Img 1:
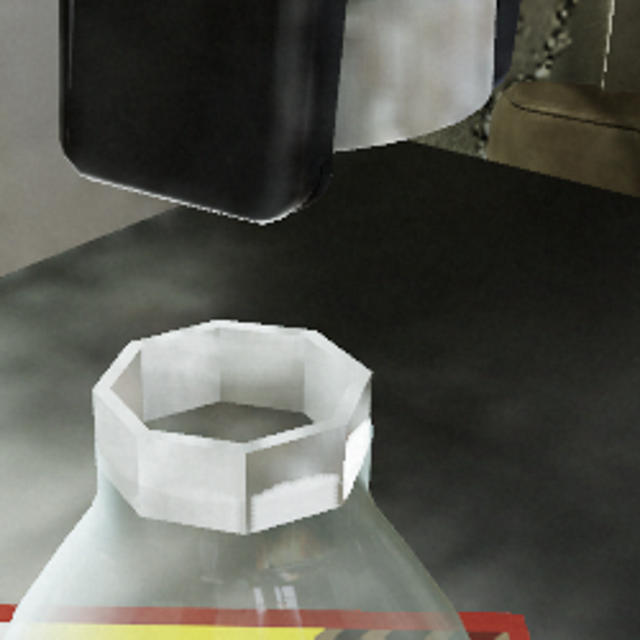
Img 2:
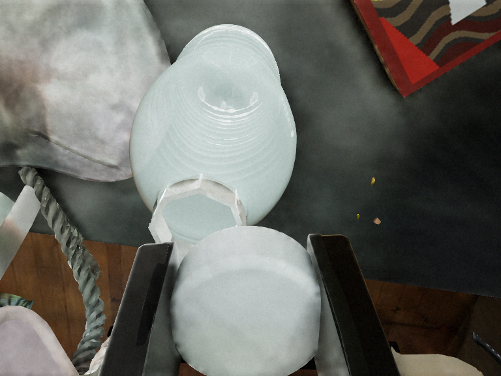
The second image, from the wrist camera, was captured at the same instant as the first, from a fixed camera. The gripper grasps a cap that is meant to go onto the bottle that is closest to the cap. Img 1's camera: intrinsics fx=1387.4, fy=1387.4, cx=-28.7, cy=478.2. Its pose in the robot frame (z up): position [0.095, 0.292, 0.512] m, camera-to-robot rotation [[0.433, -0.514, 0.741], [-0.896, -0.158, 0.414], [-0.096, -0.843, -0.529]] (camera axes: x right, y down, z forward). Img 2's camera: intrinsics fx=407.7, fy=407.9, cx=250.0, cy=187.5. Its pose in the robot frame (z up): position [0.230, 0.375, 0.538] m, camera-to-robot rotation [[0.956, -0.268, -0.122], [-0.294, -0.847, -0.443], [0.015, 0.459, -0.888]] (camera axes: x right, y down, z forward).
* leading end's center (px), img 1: (310, 104)
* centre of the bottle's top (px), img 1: (231, 379)
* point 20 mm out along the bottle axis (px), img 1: (232, 166)
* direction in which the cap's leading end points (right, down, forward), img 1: [0.14, 0.87, 0.48]
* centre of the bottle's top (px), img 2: (197, 231)
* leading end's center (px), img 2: (247, 288)
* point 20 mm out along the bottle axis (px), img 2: (188, 284)
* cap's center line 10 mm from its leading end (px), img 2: (248, 321)
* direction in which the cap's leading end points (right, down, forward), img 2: [-0.03, -0.40, 0.92]
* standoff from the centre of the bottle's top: 22 mm
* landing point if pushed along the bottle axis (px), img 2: (246, 230)
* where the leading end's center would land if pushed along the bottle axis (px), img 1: (303, 327)
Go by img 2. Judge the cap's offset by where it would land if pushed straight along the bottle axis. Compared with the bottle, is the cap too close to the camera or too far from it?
Too close
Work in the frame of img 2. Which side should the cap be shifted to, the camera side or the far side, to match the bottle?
The far side, 1 mm.
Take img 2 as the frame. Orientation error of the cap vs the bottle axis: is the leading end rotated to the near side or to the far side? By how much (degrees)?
4° to the far side
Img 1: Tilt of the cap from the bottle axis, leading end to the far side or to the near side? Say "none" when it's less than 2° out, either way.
near side
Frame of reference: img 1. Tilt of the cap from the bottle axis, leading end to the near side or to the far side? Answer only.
near side
